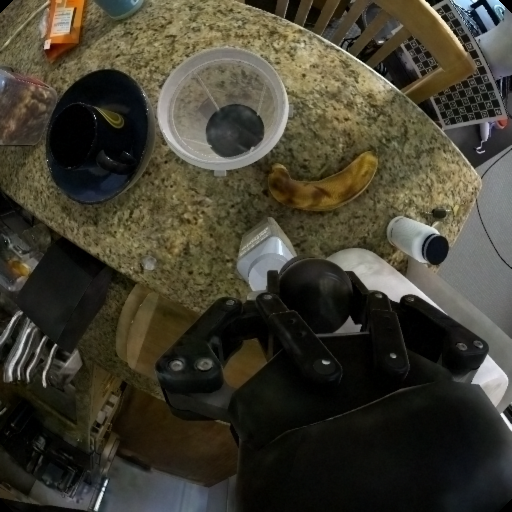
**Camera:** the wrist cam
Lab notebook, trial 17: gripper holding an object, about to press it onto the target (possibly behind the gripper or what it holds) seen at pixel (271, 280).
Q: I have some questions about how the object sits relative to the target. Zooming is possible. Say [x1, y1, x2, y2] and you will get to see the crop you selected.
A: [210, 200, 390, 380]
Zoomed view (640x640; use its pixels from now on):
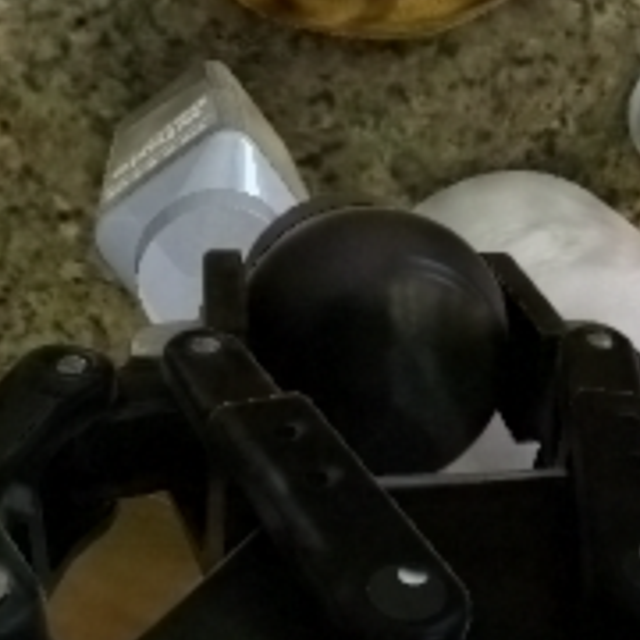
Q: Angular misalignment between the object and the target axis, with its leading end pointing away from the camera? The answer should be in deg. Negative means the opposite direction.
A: 6
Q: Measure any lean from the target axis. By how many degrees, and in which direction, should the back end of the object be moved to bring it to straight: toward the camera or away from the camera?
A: 6°, away from the camera
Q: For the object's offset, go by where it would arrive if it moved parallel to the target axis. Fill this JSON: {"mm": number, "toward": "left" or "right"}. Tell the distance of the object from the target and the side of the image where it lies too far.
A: {"mm": 27.3, "toward": "right"}
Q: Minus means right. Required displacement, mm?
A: 27.3 mm
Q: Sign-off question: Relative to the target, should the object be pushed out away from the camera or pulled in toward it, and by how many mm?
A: Out away from the camera, 5.3 mm
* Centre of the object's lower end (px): (345, 300)
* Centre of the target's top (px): (218, 284)
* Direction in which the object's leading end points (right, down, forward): [0.03, -0.22, 0.97]
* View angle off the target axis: 25 degrees
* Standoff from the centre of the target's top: 36.9 mm
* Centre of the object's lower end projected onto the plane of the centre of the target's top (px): (317, 236)
